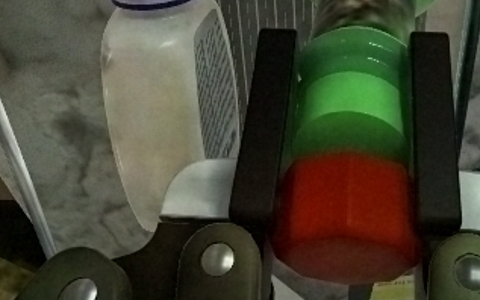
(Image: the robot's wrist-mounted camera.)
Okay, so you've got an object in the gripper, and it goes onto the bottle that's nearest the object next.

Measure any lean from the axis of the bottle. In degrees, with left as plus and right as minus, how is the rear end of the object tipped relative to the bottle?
-4°

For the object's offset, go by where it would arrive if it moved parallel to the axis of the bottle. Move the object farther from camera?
No

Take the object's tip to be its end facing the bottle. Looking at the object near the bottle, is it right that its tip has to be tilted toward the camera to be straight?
No
